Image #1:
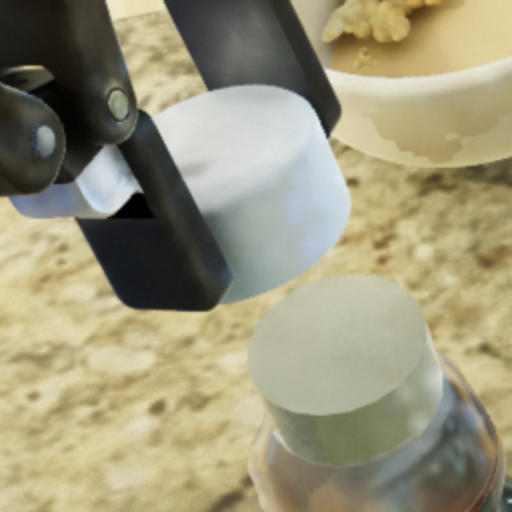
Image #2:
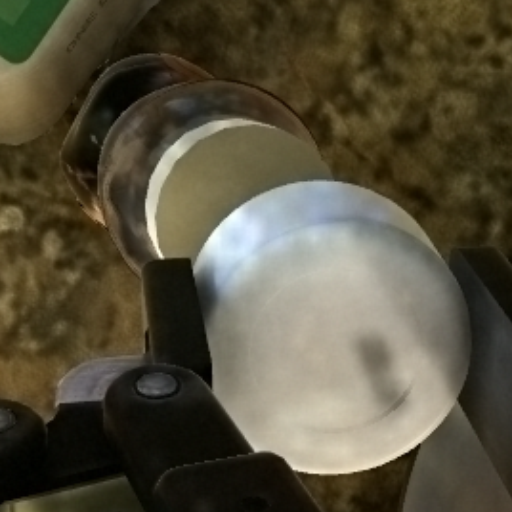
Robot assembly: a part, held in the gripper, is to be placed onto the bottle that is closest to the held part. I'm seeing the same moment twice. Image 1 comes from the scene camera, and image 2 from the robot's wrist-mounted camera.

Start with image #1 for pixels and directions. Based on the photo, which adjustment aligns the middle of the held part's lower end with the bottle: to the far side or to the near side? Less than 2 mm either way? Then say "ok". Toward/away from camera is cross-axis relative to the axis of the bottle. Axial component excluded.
Near side
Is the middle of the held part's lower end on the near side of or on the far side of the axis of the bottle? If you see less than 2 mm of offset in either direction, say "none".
Far side
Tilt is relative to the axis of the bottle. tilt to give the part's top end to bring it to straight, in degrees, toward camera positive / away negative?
+8.6°
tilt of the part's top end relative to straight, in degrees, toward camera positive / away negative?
-8.6°
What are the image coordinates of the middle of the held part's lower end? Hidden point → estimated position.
[242, 231]
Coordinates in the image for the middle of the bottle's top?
[335, 341]
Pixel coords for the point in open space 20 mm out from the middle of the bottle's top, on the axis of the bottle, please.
[311, 271]
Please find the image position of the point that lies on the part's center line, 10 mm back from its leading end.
[224, 188]
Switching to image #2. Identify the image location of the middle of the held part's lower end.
[315, 306]
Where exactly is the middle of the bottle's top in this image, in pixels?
[248, 219]
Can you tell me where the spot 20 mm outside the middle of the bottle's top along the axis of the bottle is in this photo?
[272, 238]
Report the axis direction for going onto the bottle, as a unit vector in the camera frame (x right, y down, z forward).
[-0.12, -0.13, 0.99]
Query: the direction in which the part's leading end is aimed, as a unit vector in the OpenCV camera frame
[-0.02, -0.24, 0.97]
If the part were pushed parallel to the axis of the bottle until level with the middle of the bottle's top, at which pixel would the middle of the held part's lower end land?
[269, 265]
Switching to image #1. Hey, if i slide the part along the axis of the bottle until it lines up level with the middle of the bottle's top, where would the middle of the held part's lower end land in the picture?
[287, 349]
